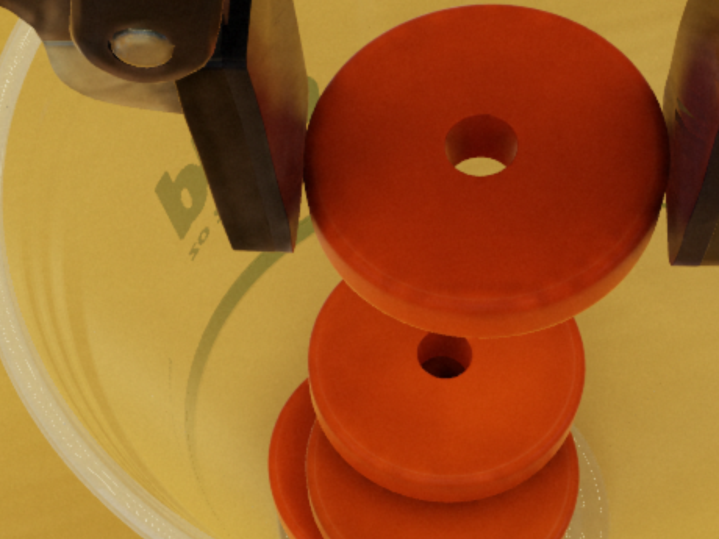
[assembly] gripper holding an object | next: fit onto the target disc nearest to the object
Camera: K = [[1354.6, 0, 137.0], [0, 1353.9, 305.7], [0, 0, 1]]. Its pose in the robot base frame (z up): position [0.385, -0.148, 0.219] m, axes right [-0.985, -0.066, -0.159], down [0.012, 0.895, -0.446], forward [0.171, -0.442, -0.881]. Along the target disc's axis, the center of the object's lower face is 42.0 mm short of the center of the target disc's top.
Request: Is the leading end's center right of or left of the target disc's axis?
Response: Right

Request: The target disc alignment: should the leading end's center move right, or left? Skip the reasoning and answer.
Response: Left

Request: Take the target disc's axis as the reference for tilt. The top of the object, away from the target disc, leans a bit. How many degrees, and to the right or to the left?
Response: 3° to the left

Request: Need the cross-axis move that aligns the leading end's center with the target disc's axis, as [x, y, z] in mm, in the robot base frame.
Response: [2.2, 1.2, 0.0]

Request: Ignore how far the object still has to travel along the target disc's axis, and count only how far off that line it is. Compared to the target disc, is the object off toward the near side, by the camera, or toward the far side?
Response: Toward the far side, 2 mm.

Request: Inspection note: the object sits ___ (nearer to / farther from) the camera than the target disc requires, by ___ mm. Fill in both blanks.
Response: Farther from, 2 mm

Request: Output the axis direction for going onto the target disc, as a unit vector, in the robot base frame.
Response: [0.00, 0.00, -1.00]

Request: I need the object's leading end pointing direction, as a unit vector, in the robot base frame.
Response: [-0.05, -0.04, -1.00]

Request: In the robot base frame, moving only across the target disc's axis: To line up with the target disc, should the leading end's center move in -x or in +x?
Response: +x

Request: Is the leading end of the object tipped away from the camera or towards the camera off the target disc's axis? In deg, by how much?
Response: 2 degrees away

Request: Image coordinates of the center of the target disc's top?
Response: (444, 353)

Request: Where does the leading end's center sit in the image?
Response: (479, 187)

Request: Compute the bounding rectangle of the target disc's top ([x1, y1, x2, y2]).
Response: [309, 236, 583, 481]

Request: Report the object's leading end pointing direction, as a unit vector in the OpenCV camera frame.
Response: [0.21, 0.41, 0.89]

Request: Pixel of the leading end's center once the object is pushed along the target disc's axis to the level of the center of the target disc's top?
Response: (460, 345)

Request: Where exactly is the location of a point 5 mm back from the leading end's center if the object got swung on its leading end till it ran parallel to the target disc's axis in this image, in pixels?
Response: (482, 162)

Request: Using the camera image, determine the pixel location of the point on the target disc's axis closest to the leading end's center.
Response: (460, 197)

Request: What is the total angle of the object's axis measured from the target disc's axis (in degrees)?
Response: 4
